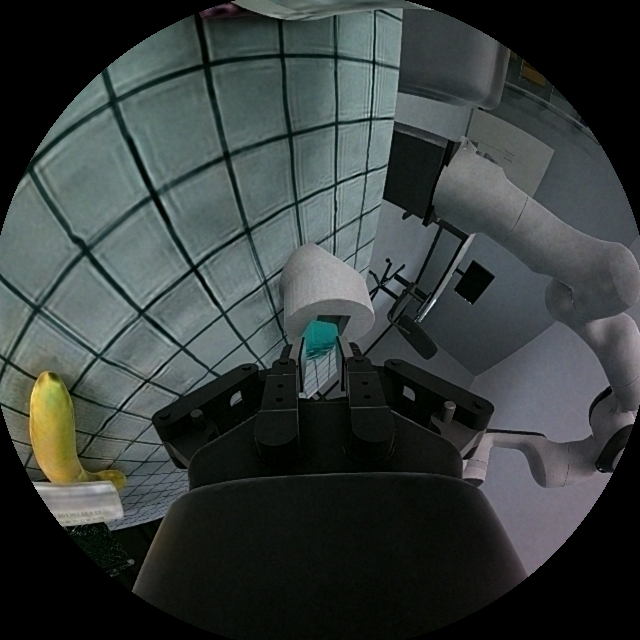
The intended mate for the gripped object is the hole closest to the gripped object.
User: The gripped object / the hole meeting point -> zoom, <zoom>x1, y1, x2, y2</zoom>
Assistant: <zoom>250, 260, 370, 380</zoom>
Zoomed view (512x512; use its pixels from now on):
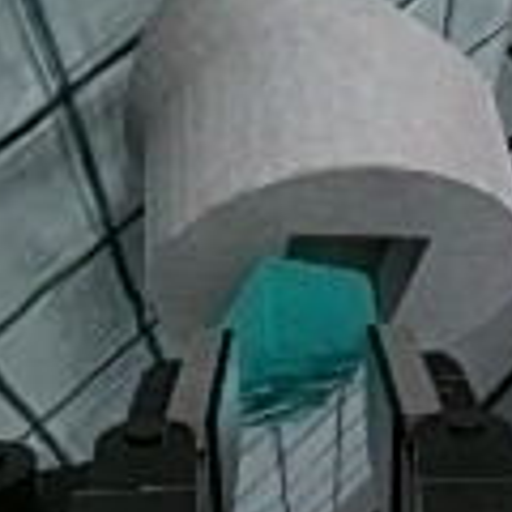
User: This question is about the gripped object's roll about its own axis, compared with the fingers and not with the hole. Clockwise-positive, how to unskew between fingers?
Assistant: -23°
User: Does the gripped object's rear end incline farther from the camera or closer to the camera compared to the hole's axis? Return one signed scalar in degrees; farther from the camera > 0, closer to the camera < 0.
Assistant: -1
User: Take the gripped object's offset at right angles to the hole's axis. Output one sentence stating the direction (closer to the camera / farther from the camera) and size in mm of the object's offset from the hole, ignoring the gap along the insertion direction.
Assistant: The object is 3.4 mm farther from the camera.
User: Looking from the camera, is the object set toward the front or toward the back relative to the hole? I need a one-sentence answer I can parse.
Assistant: It is set toward the back.
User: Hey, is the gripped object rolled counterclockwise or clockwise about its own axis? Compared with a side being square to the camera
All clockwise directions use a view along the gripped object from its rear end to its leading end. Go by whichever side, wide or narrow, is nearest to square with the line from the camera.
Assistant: clockwise
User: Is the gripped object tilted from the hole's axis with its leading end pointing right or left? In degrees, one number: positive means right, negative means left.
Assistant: +1
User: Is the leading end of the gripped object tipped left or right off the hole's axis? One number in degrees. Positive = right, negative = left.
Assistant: +1
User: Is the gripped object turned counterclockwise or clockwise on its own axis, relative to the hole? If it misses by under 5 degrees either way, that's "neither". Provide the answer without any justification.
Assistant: clockwise
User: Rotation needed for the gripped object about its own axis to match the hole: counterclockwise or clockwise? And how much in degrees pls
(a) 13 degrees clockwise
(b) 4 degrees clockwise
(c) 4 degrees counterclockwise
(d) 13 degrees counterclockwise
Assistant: d
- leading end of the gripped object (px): [285, 306]
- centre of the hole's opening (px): [342, 287]
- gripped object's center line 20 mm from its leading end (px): [293, 408]
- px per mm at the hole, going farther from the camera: 3.0
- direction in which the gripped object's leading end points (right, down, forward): [-0.08, -0.82, 0.56]
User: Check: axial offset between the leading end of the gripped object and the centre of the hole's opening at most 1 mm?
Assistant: yes
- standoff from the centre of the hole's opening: 0.4 mm
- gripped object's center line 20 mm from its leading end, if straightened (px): [295, 409]
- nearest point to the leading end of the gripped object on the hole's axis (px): [342, 289]
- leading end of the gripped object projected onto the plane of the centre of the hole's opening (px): [285, 304]
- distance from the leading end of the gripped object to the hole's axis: 10.8 mm
